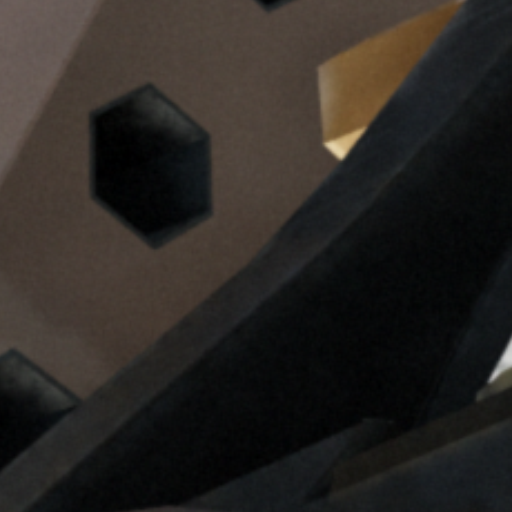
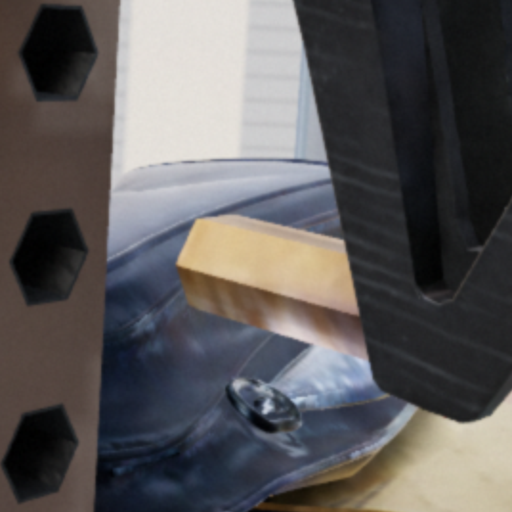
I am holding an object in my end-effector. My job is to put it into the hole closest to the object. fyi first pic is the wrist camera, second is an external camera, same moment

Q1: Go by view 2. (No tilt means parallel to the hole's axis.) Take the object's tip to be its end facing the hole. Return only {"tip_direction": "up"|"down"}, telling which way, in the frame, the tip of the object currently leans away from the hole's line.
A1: {"tip_direction": "up"}

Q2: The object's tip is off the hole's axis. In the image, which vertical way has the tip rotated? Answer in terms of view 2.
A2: Up

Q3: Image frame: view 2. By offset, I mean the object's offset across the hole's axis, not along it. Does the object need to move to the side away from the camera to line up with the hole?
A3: Yes

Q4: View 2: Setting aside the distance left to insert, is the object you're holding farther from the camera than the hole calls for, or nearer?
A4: Nearer

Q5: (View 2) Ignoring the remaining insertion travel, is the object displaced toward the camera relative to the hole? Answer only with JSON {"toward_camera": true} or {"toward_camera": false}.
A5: {"toward_camera": true}

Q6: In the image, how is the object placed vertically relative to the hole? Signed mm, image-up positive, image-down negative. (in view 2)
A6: +3.8 mm

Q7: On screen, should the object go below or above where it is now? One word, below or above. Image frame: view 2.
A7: below

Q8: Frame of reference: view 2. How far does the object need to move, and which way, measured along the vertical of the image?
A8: 3.8 mm toward the bottom
